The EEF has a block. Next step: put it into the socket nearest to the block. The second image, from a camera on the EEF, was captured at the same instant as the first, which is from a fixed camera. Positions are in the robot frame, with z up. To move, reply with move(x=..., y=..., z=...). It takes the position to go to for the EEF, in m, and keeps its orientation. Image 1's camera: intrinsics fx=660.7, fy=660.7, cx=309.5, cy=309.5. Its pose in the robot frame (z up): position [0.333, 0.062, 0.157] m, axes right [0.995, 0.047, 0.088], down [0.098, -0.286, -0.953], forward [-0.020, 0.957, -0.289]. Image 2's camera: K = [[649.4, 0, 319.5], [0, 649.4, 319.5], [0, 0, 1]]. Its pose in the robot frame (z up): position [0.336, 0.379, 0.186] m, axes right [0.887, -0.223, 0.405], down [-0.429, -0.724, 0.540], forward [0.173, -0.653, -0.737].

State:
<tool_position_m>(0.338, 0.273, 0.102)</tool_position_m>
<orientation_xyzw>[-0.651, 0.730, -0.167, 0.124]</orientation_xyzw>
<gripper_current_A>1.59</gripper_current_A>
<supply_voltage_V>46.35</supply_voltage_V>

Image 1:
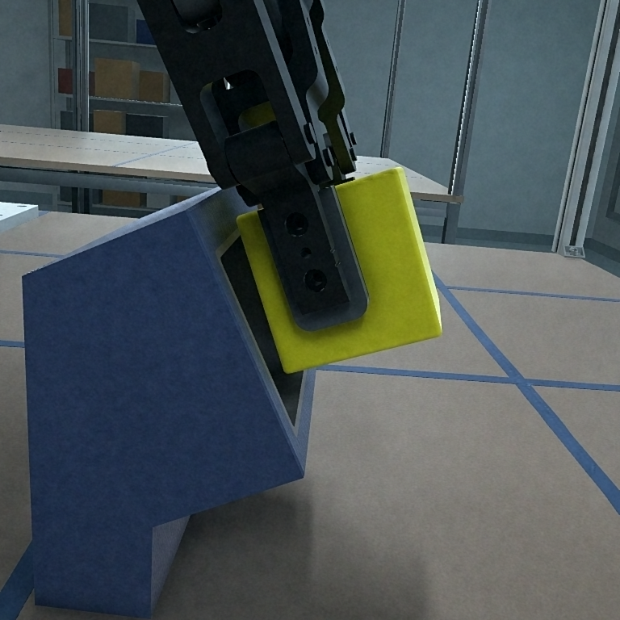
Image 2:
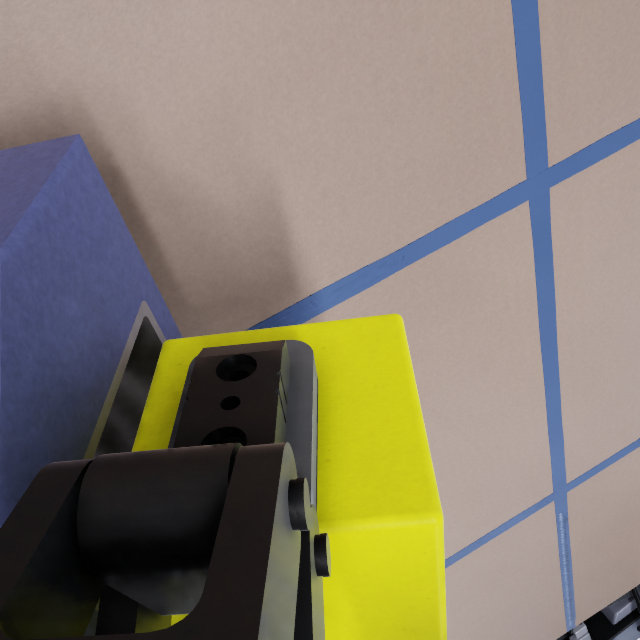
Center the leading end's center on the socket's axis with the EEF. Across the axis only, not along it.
move(x=0.342, y=0.267, z=0.094)
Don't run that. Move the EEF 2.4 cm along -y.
move(x=0.338, y=0.249, z=0.102)
